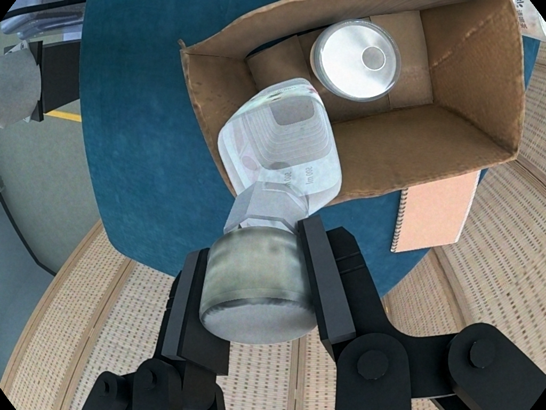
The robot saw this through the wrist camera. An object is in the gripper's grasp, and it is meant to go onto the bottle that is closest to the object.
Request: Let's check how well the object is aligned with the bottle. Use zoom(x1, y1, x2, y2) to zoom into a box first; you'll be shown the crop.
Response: zoom(160, 190, 340, 370)
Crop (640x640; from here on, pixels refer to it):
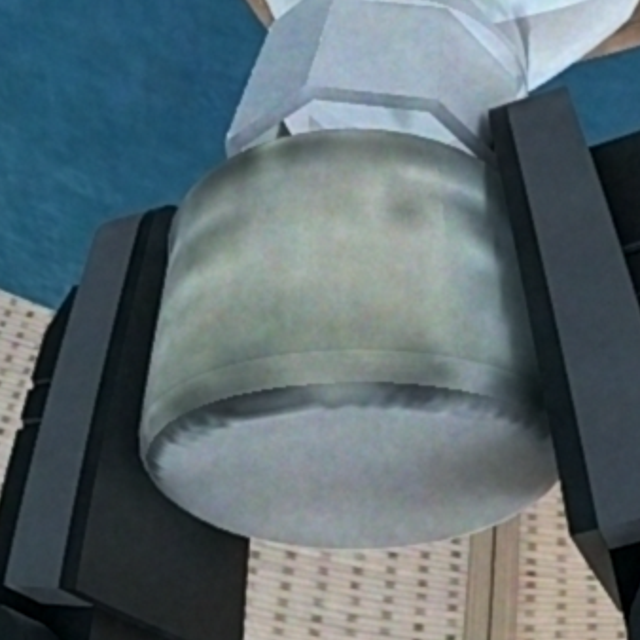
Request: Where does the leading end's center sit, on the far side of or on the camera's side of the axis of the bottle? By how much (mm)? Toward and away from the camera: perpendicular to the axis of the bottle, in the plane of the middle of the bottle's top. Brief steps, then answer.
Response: Leading end at [354, 264], bottle at [367, 200]
Gap along the axis ≈ 3.7 mm
Pushed straight on, it lands at [359, 232]
Its miss has a component of 32.8 px away from the camera
Scale that way ≈ 7.43 px/mm
Offset = 32.8 / 7.43 = 4.4 mm
Answer: 4.4 mm to the far side
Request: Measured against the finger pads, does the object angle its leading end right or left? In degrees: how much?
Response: 0°
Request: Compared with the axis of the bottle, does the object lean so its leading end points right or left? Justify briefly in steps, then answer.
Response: Leading end at [354, 264]
20 mm back along its center line: [357, 475]
If it were straight, that would be at [317, 473]
The difference has a component of 40.3 px right
At about 13.91 px/mm, that's 40.3 / 13.91 = 2.9 mm
Its back end leans asin(2.9 / 20) = 8° that way, so its leading end points left
Answer: left
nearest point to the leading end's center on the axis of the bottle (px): [361, 232]
